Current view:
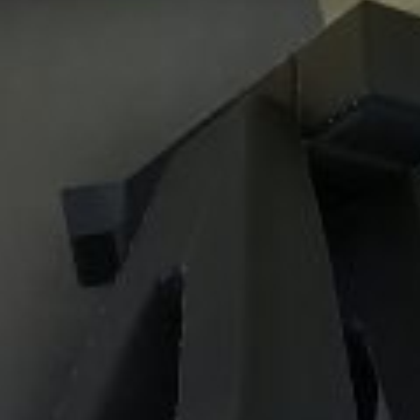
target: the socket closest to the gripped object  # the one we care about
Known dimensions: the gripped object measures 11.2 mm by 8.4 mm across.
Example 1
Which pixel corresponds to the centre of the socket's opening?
(131, 229)
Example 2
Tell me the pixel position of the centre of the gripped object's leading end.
(174, 232)
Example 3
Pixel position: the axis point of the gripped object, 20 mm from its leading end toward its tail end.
(292, 151)
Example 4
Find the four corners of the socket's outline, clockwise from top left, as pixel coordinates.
(59, 189), (181, 172), (203, 268), (79, 288)
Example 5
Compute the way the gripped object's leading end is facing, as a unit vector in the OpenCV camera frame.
[-0.56, 0.39, 0.73]
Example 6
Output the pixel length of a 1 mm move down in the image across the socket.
10.2
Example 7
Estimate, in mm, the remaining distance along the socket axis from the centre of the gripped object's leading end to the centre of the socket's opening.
4 mm
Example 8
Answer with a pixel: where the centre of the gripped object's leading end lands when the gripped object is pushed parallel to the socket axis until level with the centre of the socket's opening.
(160, 243)
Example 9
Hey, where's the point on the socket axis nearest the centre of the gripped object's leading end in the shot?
(145, 217)
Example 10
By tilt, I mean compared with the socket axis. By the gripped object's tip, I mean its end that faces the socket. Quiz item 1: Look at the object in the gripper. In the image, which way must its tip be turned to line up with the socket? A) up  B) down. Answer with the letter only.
A
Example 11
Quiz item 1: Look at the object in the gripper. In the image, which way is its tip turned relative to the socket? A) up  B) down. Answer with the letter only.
B
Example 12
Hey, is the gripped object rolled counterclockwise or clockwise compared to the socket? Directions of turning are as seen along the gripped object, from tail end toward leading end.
clockwise
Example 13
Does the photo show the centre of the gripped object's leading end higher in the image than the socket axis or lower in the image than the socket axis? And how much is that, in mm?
1 mm lower
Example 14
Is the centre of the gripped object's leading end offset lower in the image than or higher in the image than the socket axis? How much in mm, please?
1 mm lower
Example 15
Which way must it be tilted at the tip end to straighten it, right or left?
right
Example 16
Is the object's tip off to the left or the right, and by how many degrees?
The left, 11°
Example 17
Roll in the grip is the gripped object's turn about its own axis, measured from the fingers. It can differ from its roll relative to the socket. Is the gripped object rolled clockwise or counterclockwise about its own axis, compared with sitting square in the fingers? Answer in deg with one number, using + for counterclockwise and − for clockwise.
+6
